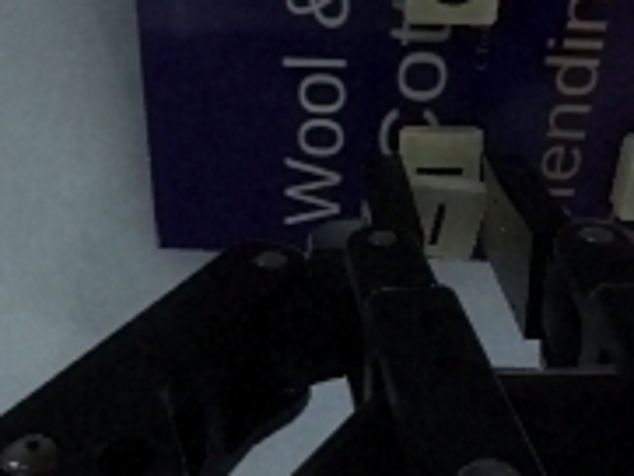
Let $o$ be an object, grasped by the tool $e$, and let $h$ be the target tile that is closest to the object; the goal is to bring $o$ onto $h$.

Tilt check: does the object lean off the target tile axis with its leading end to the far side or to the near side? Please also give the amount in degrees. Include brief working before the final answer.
Leading end at (434, 212)
10 mm back along its center line: (440, 241)
If it were straight, that would be at (439, 237)
The difference has a component of 4.4 px to the far side
At about 4.03 px/mm, that's 4.4 / 4.03 = 1.1 mm
Its tail end leans asin(1.1 / 10) = 6° that way, so its leading end points to the near side
Final answer: Near side, 6°

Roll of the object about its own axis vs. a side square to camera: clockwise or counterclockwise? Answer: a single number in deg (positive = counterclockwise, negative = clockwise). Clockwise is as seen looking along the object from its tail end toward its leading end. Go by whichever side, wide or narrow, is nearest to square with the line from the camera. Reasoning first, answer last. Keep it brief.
Across its leading end, its midline runs from (391, 208) to (476, 216)
Square to the camera, that would run from (391, 222) to (477, 203)
So it's rolled about 22° clockwise
Final answer: -22

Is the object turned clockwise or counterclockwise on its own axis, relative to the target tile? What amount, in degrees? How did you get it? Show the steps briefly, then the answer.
Across its leading end, its midline runs from (391, 208) to (476, 216)
Matched to the target tile, that would run from (390, 213) to (477, 212)
So it's rolled about 7° clockwise
Final answer: Clockwise, 7°

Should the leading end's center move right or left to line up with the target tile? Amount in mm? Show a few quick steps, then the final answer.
Leading end at (434, 212), target tile at (439, 170)
Gap along the axis ≈ 16.5 mm
Pushed straight on, it lands at (427, 177)
Its miss has a component of 13.8 px left
Scale that way ≈ 4.24 px/mm
Offset = 13.8 / 4.24 = 3.3 mm
Final answer: Right, 3.3 mm

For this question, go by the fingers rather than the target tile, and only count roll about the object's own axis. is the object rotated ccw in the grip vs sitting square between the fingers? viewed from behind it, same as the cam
no

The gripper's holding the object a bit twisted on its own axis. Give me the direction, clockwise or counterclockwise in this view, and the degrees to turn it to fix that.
Counterclockwise, 7°

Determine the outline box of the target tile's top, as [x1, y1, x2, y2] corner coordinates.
[397, 133, 484, 206]

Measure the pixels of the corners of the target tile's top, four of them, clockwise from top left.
(400, 133), (484, 133), (477, 206), (397, 205)

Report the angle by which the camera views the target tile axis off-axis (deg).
28°
